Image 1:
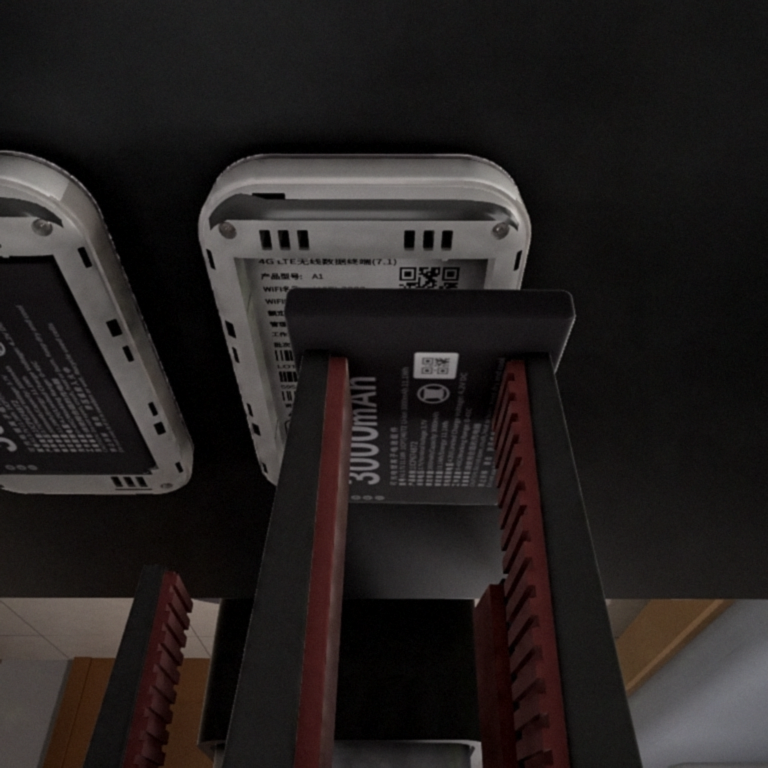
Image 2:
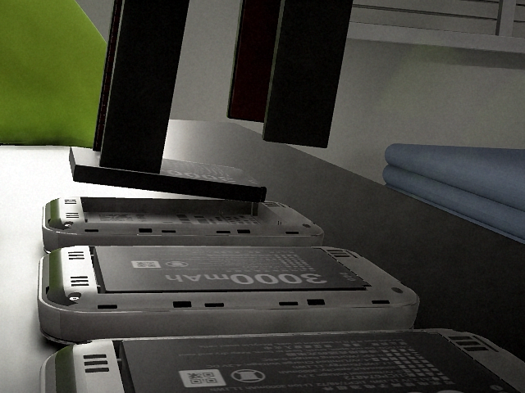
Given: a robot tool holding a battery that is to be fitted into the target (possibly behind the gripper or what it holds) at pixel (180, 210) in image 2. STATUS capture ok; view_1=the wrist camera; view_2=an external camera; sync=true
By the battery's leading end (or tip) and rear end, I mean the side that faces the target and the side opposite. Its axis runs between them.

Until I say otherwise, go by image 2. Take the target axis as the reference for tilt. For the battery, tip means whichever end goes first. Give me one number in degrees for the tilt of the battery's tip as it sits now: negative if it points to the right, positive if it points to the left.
+6°

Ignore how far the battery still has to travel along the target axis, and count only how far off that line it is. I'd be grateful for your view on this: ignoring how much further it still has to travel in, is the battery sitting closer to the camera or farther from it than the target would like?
farther

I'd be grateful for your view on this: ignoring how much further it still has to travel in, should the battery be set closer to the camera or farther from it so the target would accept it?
closer

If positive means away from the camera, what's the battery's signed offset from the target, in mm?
+11 mm

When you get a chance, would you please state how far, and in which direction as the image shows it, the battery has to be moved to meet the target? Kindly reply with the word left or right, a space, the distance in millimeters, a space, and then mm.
right 7 mm

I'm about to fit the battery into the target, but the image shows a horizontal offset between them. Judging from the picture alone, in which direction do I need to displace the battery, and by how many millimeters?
Right, 7 mm.
